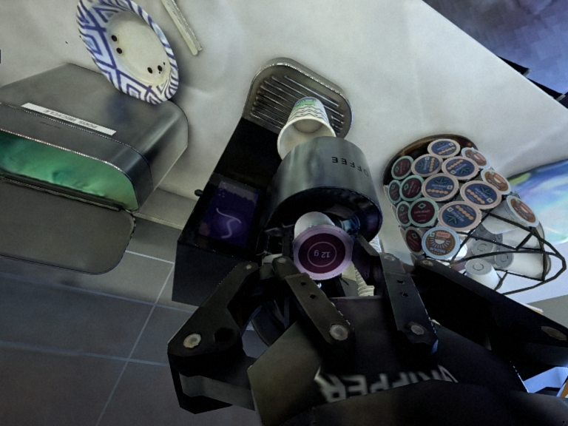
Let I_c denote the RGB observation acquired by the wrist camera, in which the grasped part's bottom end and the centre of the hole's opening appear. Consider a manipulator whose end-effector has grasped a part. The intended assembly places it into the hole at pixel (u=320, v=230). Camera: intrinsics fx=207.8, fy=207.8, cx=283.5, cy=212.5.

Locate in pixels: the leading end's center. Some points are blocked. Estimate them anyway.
[313, 228]
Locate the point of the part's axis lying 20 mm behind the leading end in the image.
[316, 238]
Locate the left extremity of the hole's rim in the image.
[295, 230]
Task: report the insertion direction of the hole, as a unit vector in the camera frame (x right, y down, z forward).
[0.09, -0.75, 0.66]
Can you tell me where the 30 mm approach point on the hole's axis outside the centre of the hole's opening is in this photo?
[320, 253]
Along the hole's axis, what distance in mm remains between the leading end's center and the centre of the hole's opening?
18.3 mm
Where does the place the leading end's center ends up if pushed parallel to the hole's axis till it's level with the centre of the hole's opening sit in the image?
[313, 214]
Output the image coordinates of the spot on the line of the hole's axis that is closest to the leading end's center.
[320, 244]
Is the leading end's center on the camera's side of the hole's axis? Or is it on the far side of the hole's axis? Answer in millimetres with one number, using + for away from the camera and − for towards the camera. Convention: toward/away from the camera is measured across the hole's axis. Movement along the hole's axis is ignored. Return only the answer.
-26.8
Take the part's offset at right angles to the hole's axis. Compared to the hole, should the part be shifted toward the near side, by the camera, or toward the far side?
Toward the far side, 26.8 mm.
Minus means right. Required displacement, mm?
-6.9 mm
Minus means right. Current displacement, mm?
6.9 mm
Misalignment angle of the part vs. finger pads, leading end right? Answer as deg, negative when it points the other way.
-1
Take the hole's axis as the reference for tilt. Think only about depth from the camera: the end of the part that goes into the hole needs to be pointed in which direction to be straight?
Toward the camera
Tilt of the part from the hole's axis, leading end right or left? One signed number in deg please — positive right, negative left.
-9
